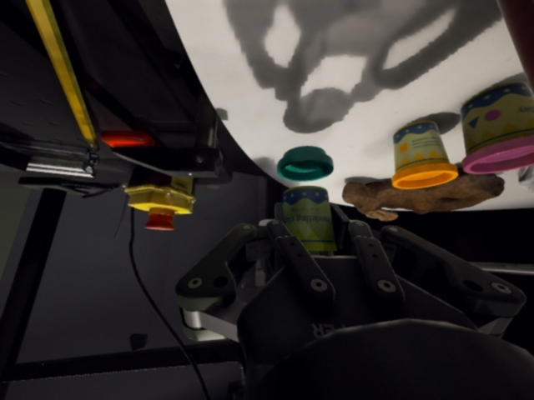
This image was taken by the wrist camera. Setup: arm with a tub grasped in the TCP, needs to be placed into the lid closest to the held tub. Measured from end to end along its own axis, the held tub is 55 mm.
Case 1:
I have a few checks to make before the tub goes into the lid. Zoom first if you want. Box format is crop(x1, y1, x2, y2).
crop(220, 150, 360, 290)
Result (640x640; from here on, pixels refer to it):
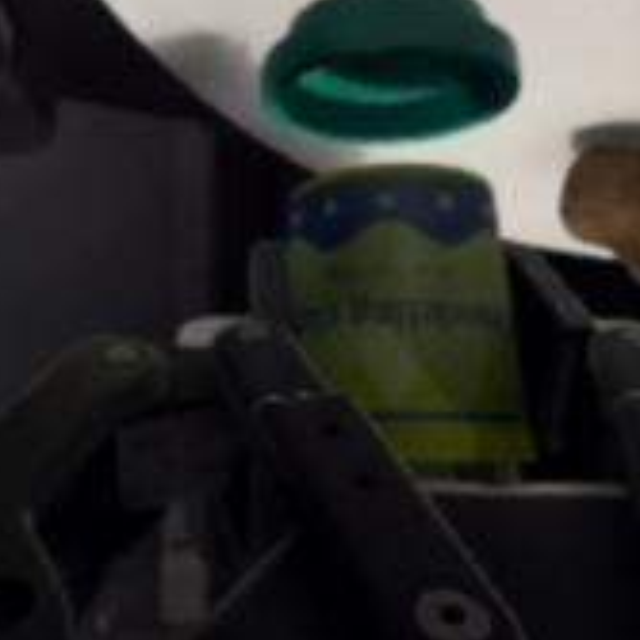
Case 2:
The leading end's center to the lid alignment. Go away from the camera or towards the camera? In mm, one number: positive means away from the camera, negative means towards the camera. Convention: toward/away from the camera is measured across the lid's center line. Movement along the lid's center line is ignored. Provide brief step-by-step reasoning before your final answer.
Leading end at (389, 192), lid at (387, 102)
Gap along the axis ≈ 20.7 mm
Pushed straight in, it lands at (386, 90)
Its miss has a component of 11.7 px towards the camera
Scale that way ≈ 1.98 px/mm
Offset = 11.7 / 1.98 = 5.9 mm
So: 5.9
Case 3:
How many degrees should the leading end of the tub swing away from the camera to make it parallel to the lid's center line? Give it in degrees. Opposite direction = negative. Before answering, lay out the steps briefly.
If it were straight, the tub would be seen about 73° from end-on
It's seen about 73° from end-on
Its tail end leans 73 - 73 = 0°
So: 0
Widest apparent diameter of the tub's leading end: 202 px
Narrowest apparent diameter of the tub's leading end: 57 px
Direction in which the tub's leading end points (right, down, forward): [0.01, -0.97, 0.25]
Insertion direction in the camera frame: [0.02, -0.97, 0.25]
